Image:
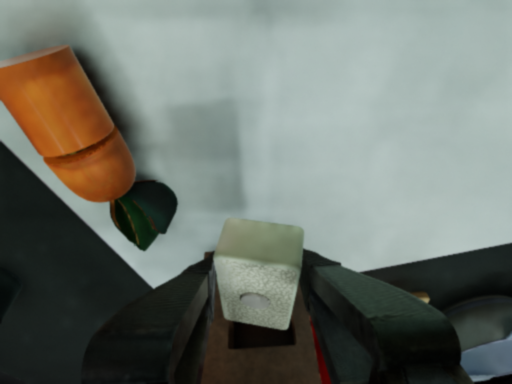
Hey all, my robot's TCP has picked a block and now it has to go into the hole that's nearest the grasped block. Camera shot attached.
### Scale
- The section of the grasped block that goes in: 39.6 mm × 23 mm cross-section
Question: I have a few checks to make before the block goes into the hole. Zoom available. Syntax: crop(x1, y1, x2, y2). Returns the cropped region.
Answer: crop(150, 174, 360, 384)
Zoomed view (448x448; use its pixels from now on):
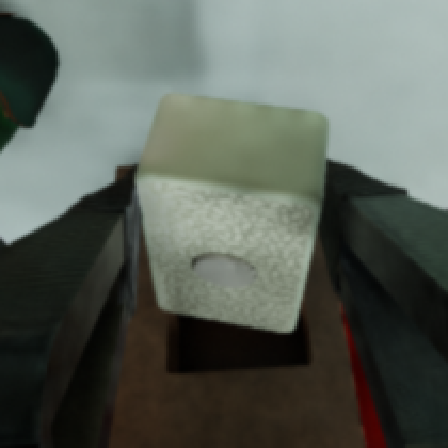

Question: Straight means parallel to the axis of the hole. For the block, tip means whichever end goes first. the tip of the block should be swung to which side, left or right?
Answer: right

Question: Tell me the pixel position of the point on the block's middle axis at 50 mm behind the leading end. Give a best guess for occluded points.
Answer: (229, 195)

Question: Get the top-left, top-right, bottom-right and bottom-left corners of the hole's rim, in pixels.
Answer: (169, 286), (301, 276), (313, 364), (166, 374)

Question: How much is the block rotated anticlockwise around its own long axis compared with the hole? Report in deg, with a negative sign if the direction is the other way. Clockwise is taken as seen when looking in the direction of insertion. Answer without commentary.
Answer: -12.8

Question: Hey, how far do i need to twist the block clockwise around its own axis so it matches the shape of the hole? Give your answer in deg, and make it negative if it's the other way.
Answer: -12.8

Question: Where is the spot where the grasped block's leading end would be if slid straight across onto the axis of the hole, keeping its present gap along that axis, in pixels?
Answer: (231, 284)

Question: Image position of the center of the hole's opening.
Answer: (237, 323)

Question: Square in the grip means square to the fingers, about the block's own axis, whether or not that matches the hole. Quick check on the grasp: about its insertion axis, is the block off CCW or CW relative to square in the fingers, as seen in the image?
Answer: CW

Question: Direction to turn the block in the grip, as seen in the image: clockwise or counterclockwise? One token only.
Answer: counterclockwise

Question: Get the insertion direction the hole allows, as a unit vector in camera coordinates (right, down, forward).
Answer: [0.08, 0.74, 0.67]

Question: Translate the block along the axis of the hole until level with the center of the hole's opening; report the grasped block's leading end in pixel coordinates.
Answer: (237, 322)

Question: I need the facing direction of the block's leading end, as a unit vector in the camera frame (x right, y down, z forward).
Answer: [0.02, 0.70, 0.72]

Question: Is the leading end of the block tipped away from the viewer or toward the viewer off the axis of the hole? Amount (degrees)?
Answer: Away, 4.5°

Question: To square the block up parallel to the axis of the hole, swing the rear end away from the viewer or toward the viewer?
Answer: Away

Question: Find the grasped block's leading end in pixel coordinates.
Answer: (231, 283)
